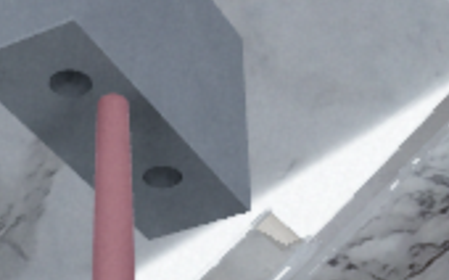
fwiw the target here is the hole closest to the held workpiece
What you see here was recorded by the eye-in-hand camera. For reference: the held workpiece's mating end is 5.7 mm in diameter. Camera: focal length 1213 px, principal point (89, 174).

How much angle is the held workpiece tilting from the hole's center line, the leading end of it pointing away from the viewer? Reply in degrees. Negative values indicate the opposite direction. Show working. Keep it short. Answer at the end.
If it were straight, the held workpiece would be seen about 53° from end-on
It's seen about 53° from end-on
Its back end leans 53 - 53 = 0°
Answer: 0

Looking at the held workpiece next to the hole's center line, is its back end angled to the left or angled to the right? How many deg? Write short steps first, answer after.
Leading end at (112, 100)
20 mm back along its center line: (113, 215)
If it were straight, that would be at (110, 214)
The difference has a component of 2.9 px to the right
At about 7.19 px/mm, that's 2.9 / 7.19 = 0.4 mm
Its back end leans asin(0.4 / 20) = 1° that way, so its leading end points to the left
Answer: Right, 1 degree

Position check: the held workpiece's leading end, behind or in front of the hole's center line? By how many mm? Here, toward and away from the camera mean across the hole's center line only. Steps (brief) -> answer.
Leading end at (112, 100), hole at (70, 83)
Gap along the axis ≈ 5.3 mm
Pushed straight in, it lands at (113, 72)
Its miss has a component of 12.4 px toward the viewer
Scale that way ≈ 4.11 px/mm
Offset = 12.4 / 4.11 = 3.0 mm
Answer: In front, 3.0 mm
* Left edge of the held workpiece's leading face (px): (96, 100)
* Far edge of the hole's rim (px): (70, 97)
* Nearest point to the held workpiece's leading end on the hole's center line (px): (69, 111)
